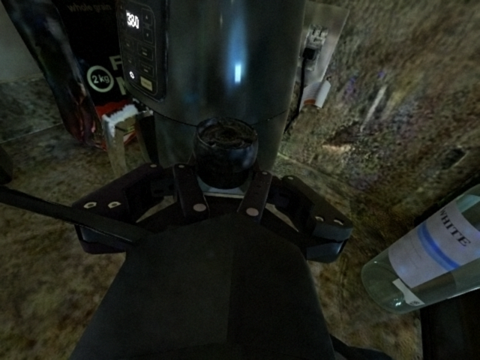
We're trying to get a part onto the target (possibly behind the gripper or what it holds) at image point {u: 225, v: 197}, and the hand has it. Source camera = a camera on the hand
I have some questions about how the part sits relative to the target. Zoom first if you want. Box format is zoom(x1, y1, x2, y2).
zoom(180, 110, 300, 230)
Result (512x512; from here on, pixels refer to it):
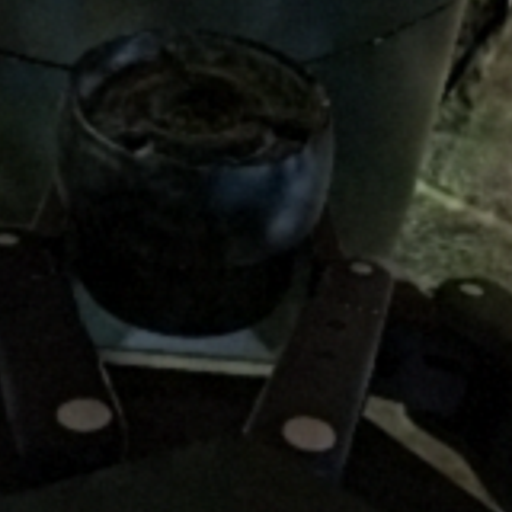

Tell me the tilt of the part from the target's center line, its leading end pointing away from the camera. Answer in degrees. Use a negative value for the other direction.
-0.4

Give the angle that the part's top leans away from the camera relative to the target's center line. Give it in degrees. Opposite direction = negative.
0.4

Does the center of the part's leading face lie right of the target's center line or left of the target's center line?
Left

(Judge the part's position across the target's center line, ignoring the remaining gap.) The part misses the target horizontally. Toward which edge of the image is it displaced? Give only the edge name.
left

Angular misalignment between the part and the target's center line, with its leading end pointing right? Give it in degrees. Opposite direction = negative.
0.7

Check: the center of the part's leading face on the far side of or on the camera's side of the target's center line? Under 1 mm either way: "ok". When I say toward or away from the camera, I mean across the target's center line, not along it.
Far side

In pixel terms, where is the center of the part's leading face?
(185, 262)

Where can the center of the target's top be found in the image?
(195, 374)

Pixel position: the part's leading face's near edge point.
(174, 341)

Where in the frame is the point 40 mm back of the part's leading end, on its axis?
(201, 102)

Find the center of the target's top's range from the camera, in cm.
20.4 cm

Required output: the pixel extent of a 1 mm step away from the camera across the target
3.2

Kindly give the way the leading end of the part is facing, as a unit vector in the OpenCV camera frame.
[-0.13, 0.71, 0.69]

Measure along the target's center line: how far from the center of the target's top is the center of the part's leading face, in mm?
29.9 mm

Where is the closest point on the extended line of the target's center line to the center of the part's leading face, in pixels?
(209, 283)

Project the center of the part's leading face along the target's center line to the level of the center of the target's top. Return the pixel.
(174, 353)
